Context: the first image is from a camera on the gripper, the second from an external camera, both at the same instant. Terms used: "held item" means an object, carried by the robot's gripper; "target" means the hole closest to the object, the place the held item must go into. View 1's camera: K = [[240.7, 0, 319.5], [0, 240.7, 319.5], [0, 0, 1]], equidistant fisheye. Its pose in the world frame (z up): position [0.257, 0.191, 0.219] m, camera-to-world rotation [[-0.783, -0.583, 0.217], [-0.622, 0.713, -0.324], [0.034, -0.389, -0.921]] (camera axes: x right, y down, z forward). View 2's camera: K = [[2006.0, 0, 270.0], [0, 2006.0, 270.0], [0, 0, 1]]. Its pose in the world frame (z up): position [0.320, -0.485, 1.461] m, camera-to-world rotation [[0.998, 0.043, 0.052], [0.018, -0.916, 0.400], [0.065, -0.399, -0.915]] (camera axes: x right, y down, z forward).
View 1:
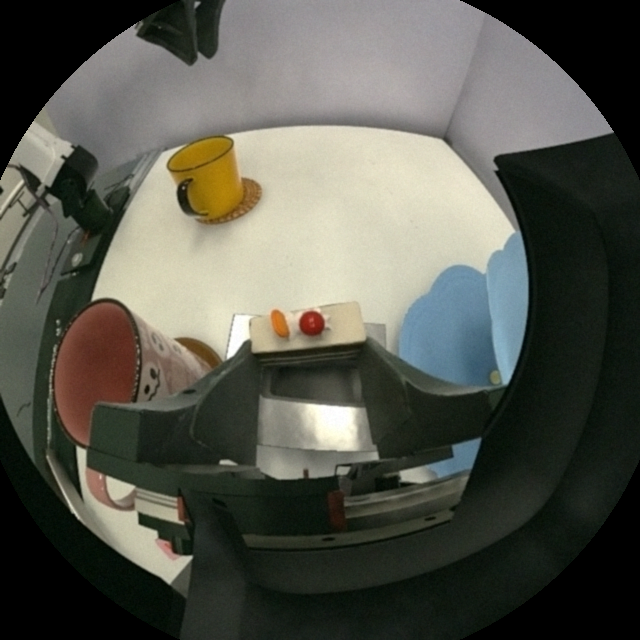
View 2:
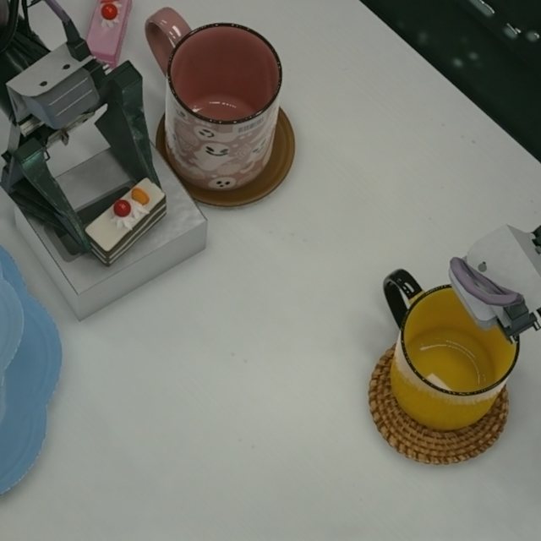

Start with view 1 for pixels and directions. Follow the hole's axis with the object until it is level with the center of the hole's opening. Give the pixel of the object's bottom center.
(306, 349)
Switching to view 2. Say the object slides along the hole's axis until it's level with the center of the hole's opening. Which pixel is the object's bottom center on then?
(126, 234)
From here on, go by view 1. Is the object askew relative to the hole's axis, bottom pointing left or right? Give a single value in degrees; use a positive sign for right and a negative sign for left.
-1
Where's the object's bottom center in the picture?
(306, 346)
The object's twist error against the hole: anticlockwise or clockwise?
The twist error is anticlockwise.
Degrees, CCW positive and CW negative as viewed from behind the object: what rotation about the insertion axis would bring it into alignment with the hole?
-12°
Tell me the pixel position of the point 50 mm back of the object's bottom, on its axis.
(306, 315)
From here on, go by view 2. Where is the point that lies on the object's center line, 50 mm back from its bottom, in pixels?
(126, 204)
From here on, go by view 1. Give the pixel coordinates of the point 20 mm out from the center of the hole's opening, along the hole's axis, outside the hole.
(322, 375)
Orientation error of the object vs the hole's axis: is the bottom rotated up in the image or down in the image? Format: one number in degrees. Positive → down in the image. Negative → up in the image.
1
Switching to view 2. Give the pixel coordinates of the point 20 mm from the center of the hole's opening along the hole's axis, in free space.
(98, 208)
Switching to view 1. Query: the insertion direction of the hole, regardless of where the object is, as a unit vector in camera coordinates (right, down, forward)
[-0.03, 0.39, 0.92]
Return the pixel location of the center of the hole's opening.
(320, 380)
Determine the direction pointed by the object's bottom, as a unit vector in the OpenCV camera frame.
[-0.05, 0.41, 0.91]
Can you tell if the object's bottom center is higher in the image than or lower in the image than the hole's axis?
higher
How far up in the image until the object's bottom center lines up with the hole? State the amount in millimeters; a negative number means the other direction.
-22.1
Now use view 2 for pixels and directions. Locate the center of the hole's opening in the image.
(99, 219)
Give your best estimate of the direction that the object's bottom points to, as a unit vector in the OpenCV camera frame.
[-0.06, 0.37, 0.93]
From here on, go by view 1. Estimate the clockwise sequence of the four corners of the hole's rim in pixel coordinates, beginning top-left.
(273, 354), (370, 360), (369, 403), (268, 397)
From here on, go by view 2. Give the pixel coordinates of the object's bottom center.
(126, 230)
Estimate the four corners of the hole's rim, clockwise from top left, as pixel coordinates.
(50, 226), (126, 183), (147, 213), (71, 257)
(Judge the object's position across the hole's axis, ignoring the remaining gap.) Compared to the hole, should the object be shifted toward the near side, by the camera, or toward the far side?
Toward the far side, 12.5 mm.
